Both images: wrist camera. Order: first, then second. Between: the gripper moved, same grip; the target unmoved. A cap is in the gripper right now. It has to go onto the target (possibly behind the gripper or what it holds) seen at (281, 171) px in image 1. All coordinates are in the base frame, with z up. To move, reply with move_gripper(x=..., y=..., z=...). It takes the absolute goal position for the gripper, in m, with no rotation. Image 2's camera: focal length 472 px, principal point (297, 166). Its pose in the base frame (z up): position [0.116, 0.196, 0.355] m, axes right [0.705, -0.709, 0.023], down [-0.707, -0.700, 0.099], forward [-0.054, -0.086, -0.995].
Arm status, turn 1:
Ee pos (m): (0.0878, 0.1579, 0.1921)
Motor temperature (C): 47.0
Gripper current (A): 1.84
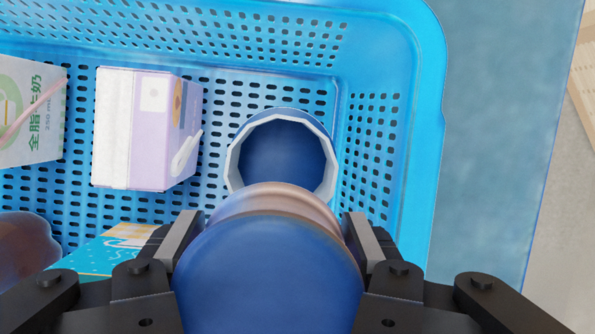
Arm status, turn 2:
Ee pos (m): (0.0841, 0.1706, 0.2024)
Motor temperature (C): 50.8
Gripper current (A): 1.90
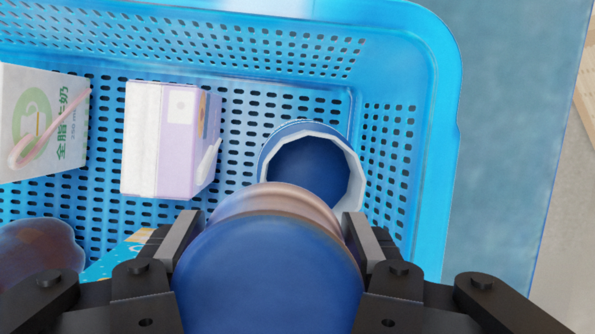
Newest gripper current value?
1.90 A
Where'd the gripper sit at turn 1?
(0.0878, 0.1579, 0.1921)
